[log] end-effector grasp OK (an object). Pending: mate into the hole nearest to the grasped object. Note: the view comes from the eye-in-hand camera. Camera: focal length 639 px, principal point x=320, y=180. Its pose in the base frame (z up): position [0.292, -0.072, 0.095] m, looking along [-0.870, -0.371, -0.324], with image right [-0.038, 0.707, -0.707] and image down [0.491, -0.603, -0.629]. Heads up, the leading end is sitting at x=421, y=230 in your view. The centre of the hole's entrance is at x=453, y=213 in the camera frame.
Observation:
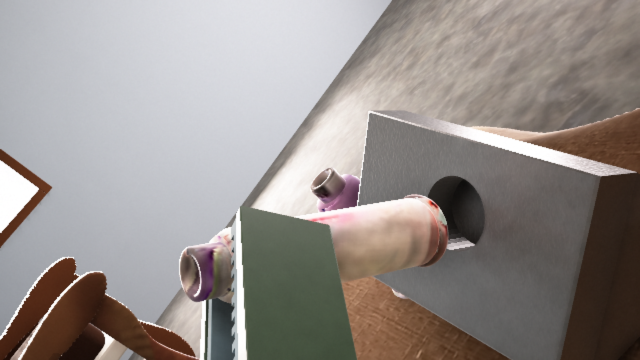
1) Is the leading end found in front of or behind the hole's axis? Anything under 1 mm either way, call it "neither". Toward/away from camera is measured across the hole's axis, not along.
Behind
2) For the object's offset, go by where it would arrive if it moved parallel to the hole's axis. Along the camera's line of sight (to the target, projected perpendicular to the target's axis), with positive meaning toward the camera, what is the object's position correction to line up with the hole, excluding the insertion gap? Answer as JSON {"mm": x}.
{"mm": 1.7}
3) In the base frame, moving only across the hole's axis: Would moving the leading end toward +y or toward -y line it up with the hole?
+y
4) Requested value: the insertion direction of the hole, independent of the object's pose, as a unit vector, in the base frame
[-0.57, 0.40, -0.72]
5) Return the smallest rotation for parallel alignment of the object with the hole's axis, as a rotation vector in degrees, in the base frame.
[0, -1, -1]
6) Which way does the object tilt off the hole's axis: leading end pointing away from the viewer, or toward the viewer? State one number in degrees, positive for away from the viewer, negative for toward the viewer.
1
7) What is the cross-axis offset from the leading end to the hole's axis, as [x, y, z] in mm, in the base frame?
[-1.1, 3.1, 2.6]
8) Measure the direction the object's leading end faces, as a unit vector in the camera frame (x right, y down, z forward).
[0.80, -0.07, 0.60]
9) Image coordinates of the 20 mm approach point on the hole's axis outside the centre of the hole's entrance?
x=409, y=219
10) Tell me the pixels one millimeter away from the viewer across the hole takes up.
2.2
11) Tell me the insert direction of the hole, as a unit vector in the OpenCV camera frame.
[0.81, -0.06, 0.58]
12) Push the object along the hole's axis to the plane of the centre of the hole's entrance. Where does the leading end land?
x=452, y=225
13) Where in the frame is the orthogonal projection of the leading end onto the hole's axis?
x=422, y=217
